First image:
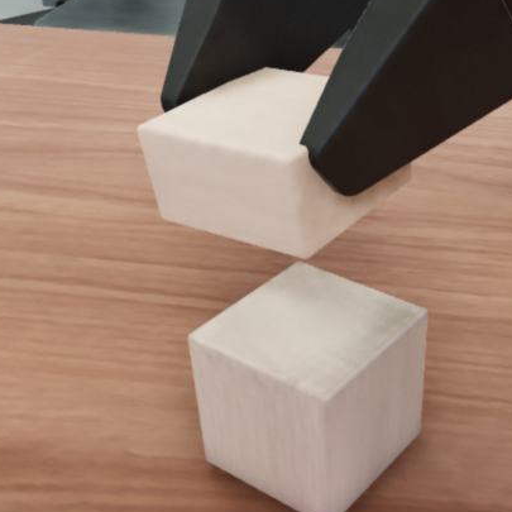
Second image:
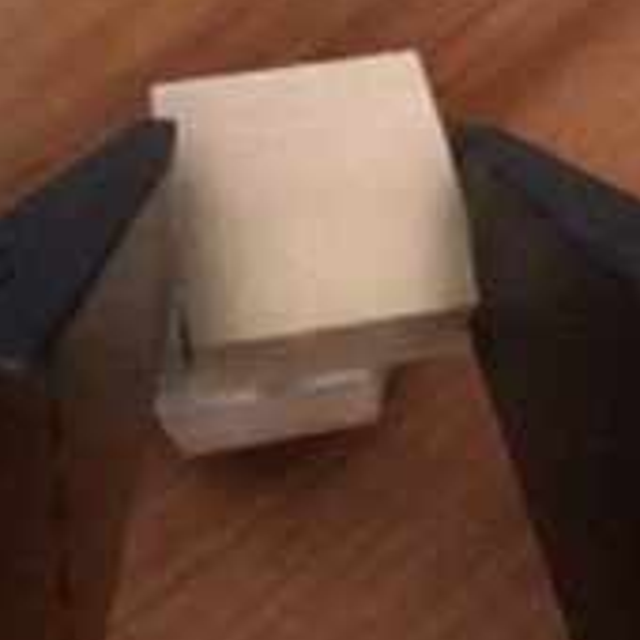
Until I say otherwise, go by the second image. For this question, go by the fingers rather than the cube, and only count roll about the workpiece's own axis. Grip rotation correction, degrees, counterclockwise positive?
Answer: -10°

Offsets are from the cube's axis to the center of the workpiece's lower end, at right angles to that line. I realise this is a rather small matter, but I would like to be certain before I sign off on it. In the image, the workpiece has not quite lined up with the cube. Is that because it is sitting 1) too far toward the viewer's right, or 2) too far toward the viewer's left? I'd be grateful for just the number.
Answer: 1

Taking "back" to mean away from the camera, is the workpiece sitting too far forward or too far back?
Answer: too far forward

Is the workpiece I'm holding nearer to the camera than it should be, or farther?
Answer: It's nearer than it should be.

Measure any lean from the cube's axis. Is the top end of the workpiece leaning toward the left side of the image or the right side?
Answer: Right side

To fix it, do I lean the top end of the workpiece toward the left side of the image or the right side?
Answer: Left side

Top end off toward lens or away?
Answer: away
